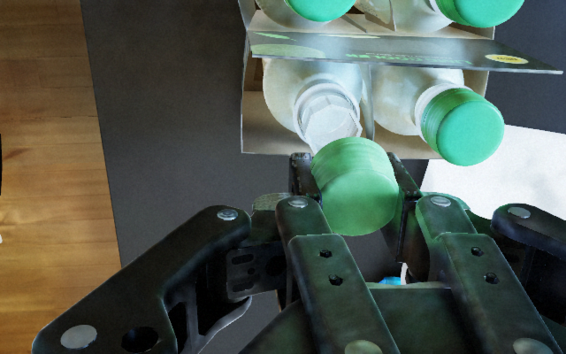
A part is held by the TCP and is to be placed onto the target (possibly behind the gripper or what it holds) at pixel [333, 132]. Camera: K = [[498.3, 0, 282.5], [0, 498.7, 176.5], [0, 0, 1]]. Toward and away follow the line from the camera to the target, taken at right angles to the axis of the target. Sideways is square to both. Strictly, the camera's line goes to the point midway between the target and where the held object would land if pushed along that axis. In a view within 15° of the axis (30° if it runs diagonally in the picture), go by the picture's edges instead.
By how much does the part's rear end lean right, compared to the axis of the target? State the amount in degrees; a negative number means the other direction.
-5

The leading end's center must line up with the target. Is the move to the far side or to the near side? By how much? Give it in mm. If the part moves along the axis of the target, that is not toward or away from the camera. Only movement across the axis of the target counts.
near side, 6 mm

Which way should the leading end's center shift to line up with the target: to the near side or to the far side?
near side

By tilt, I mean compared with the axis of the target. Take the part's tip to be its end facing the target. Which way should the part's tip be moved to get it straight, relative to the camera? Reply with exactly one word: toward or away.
away

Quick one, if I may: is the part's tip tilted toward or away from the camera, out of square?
Toward

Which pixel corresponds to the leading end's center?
(349, 171)

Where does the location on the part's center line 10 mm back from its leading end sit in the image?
(354, 190)

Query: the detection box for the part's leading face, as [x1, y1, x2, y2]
[308, 136, 389, 203]

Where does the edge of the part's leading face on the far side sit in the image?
(362, 200)

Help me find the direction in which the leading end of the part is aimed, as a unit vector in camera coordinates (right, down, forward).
[-0.04, -0.58, 0.82]

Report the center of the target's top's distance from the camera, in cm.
17.9 cm

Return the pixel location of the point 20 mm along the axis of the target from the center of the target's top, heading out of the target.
(342, 152)

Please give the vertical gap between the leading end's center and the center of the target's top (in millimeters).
23 mm

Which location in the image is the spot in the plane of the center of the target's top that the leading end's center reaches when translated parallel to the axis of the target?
(337, 146)
